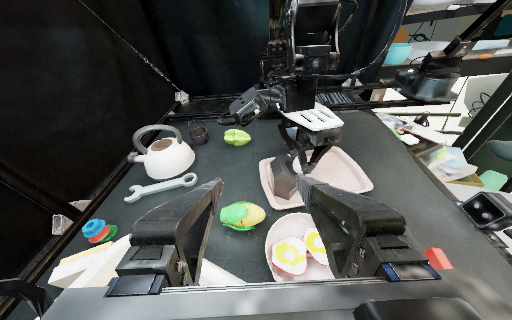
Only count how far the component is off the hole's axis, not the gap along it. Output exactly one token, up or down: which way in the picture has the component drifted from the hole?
down
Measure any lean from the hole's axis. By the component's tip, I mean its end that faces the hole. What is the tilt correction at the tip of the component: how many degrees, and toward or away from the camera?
12° away from the camera
